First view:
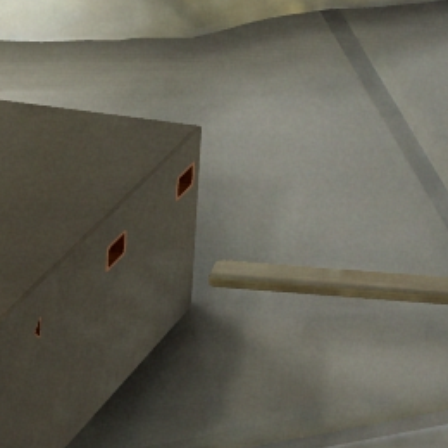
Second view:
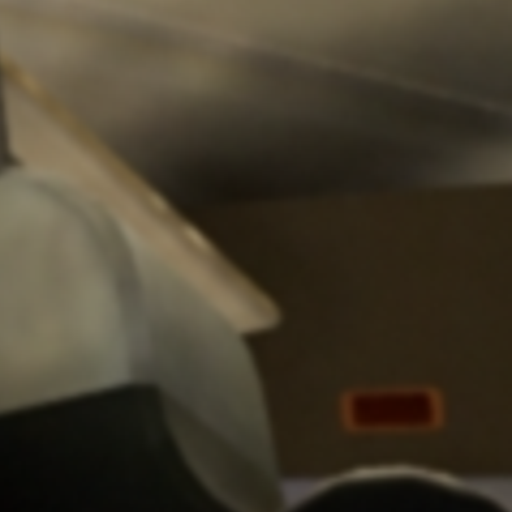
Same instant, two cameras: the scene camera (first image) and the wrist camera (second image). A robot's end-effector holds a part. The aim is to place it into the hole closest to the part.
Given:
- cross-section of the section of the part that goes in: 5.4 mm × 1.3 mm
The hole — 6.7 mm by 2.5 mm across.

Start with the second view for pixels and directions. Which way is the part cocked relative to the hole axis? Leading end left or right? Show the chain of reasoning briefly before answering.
Leading end at (252, 322)
30 mm back along its center line: (110, 199)
If it were straight, that would be at (129, 175)
The difference has a component of 21.6 px left
At about 13.07 px/mm, that's 21.6 / 13.07 = 1.7 mm
Its rear end leans asin(1.7 / 30) = 3° that way, so its leading end points right
Answer: Right
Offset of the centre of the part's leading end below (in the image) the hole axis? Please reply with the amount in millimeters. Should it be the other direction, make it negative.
-5.1
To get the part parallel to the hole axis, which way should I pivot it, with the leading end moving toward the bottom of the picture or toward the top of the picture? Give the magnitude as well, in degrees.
Down, 3°
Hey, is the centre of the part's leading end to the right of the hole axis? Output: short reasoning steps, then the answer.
Leading end at (252, 322), hole at (391, 409)
Gap along the axis ≈ 9.6 mm
Pushed straight in, it lands at (285, 362)
Its miss has a component of 94.3 px left
Scale that way ≈ 11.62 px/mm
Offset = 94.3 / 11.62 = 8.1 mm
Answer: No
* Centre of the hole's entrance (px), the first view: (116, 250)
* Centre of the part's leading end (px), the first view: (212, 273)
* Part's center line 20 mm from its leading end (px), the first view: (379, 285)
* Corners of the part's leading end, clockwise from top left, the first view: (217, 258), (217, 268), (208, 287), (207, 277)
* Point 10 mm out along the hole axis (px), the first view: (198, 262)
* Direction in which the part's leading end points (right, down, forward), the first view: [-0.96, -0.06, 0.28]
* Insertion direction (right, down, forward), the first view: [-0.94, -0.12, 0.31]
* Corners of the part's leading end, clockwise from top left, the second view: (221, 321), (280, 308), (284, 323), (224, 337)
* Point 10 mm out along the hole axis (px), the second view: (359, 368)
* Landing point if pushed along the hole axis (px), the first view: (135, 262)
